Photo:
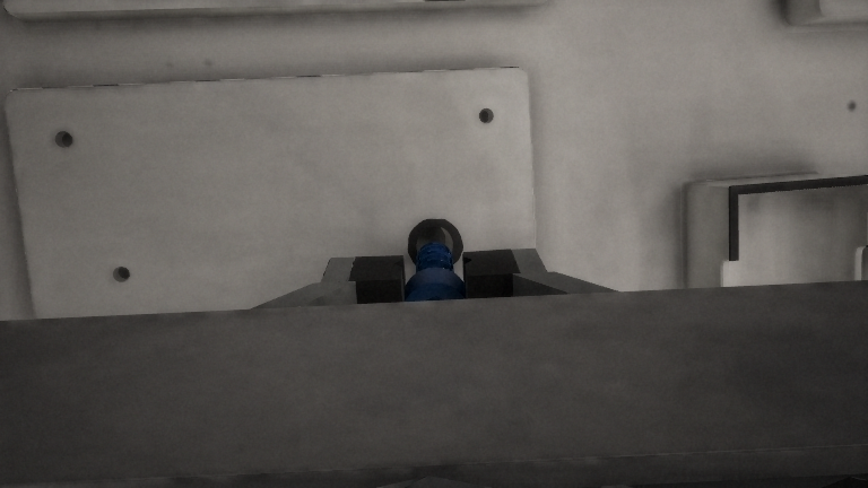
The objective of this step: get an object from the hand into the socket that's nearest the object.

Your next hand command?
Tilt the object's tail end 10° right and 13° up in the image, pivoting on its leading end. Shift the object 0.8 mm right and 2.5 mm up in the image. Then push it straight in.

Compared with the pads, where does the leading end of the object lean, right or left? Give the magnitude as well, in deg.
right, 1°
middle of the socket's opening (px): [435, 245]
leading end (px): [434, 258]
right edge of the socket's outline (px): [454, 245]
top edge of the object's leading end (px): [434, 241]
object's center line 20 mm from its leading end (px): [434, 294]
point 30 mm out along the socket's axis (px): [463, 264]
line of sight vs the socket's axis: 12°
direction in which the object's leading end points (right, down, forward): [0.00, -0.34, 0.94]

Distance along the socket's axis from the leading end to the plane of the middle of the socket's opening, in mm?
Can't tell exactly from nearly end-on: about 0 to 7 mm. A side view would help.
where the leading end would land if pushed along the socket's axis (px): [431, 256]
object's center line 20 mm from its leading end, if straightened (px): [452, 272]
